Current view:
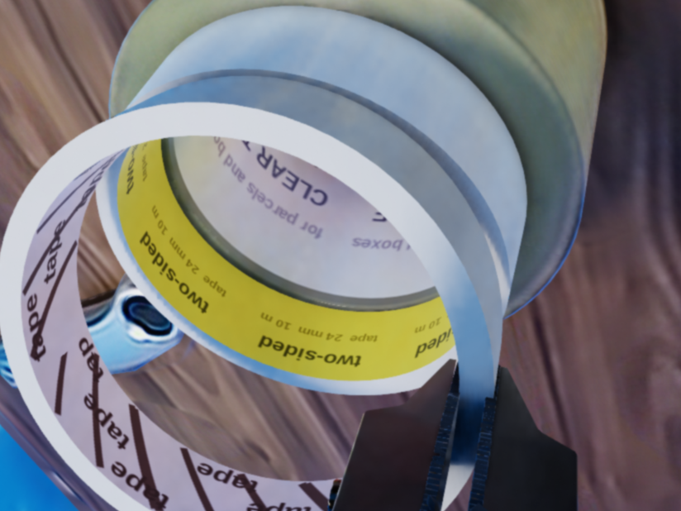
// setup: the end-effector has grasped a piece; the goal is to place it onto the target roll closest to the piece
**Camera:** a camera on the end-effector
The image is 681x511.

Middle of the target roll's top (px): [287, 257]
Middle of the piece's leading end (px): [258, 310]
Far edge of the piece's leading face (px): [178, 462]
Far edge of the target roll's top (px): [235, 364]
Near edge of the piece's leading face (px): [366, 107]
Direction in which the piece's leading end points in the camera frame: [0.34, -0.39, 0.86]
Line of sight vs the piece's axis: 32.4°
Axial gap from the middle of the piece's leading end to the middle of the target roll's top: 17.5 mm
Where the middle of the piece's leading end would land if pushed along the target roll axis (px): [286, 253]
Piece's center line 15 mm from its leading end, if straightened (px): [232, 364]
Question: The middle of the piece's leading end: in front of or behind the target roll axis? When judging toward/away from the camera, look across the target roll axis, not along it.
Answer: In front
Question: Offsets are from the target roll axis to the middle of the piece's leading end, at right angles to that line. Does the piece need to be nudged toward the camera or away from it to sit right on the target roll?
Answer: Away from it
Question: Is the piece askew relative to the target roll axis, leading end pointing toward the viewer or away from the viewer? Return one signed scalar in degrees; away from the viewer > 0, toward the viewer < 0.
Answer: 20.4
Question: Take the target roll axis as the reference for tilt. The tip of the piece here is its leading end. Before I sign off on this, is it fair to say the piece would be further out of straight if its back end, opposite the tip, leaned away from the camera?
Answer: No
